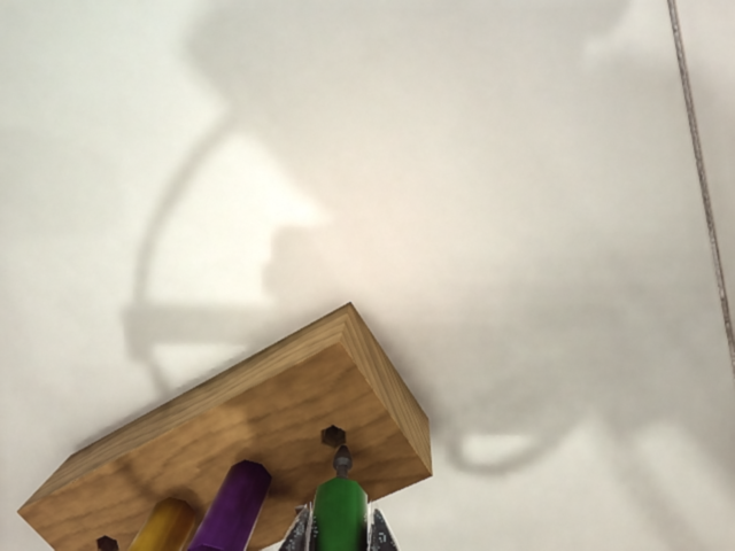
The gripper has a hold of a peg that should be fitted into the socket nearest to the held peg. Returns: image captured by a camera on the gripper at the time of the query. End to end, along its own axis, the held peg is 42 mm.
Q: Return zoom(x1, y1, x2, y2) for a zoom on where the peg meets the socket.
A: zoom(270, 371, 450, 551)
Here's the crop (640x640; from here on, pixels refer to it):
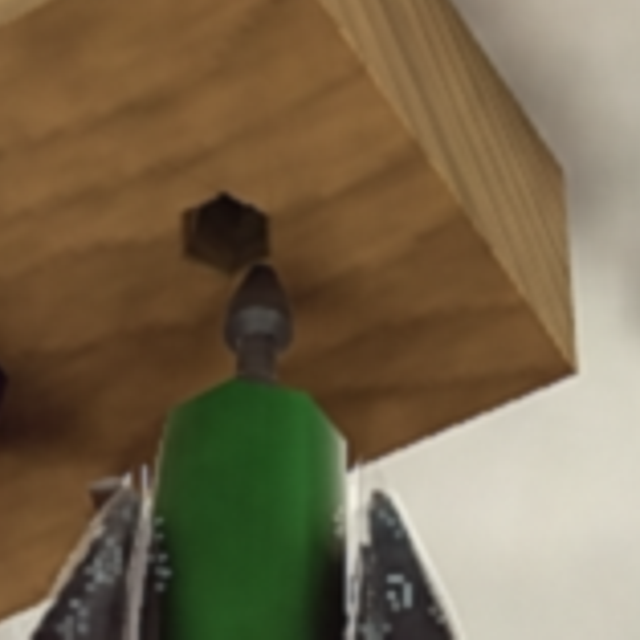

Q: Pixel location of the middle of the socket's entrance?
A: (226, 237)

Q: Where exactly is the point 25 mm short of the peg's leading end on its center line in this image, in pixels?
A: (242, 576)

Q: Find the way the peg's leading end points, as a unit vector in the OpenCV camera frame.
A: [0.00, -0.36, 0.93]

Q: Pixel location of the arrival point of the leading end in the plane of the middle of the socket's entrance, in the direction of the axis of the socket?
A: (264, 259)

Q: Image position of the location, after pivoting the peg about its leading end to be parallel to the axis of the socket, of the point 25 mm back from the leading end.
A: (208, 565)

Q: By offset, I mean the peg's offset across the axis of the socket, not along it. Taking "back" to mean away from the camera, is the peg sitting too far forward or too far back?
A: too far back

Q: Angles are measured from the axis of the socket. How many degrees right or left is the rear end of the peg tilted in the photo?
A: 5° right.

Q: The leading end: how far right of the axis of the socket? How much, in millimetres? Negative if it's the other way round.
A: 2.9

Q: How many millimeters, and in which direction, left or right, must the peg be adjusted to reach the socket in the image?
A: 2.9 mm, left

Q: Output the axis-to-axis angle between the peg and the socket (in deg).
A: 5 deg
